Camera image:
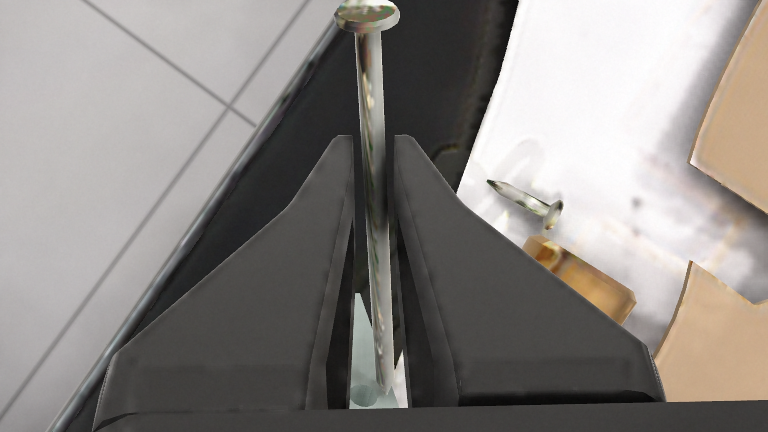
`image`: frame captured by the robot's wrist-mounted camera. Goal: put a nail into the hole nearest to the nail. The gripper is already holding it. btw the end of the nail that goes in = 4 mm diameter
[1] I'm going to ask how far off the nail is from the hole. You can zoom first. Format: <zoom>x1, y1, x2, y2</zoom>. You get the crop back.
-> <zoom>330, 272, 490, 432</zoom>
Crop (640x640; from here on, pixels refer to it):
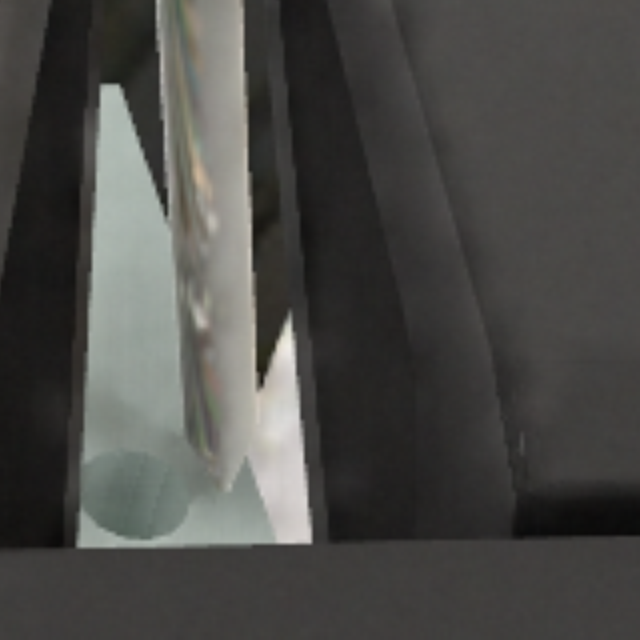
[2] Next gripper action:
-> Tilt the nail's tail end 13.5 degrees to the right and 4.0 degrees away from the viewer, pivoting on its leading end. Move the nail 0.0044 m to the left and 0.0019 m toward the viewer. Then slide it straight in.
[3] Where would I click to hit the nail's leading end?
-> [223, 487]
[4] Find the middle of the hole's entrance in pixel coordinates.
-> [133, 494]
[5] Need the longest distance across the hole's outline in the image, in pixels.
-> 116 px
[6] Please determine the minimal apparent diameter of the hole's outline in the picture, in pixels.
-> 87 px
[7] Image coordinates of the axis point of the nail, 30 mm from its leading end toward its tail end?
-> [202, 72]
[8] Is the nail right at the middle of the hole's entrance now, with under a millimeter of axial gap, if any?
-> Yes
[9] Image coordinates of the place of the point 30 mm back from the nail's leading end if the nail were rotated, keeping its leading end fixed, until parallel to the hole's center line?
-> [354, 75]
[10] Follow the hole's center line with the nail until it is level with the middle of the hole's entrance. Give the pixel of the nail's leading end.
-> [221, 494]
